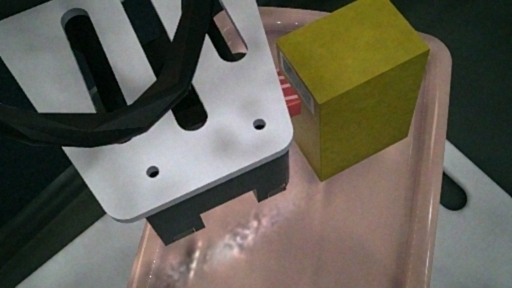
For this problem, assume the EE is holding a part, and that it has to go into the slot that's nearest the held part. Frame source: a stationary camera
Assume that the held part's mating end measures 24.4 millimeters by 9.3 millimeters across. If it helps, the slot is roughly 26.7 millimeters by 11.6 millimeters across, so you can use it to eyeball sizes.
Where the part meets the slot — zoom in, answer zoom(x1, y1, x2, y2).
zoom(240, 10, 360, 130)
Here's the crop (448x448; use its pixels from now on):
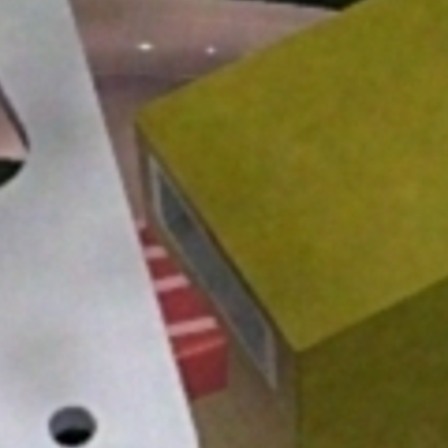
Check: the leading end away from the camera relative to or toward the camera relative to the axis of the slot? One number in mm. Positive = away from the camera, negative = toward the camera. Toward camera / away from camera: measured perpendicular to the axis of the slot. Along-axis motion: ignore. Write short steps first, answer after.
Leading end at (184, 298), slot at (211, 270)
Gap along the axis ≈ 5.6 mm
Pushed straight in, it lands at (225, 278)
Its miss has a component of 8.8 px toward the camera
Scale that way ≈ 2.01 px/mm
Offset = 8.8 / 2.01 = 4.4 mm
So: -4.4
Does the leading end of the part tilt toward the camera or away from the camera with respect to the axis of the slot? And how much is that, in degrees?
6° away
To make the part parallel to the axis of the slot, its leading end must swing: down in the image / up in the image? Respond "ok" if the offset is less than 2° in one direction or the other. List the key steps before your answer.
Leading end at (184, 298)
10 mm back along its center line: (109, 326)
If it were straight, that would be at (110, 335)
The difference has a component of 8.3 px up in the image
At about 8.41 px/mm, that's 8.3 / 8.41 = 1.0 mm
Its tail end leans asin(1.0 / 10) = 6° that way, so its leading end points down in the image
So: Up
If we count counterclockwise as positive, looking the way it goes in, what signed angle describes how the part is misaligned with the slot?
9°
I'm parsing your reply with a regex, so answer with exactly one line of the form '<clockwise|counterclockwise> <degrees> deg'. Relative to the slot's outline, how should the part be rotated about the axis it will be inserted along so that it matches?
clockwise 9 deg
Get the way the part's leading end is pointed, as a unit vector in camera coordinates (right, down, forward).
[0.90, -0.35, 0.24]
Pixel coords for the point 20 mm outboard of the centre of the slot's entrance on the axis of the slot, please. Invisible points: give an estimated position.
(67, 342)
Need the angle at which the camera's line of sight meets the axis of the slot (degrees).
76
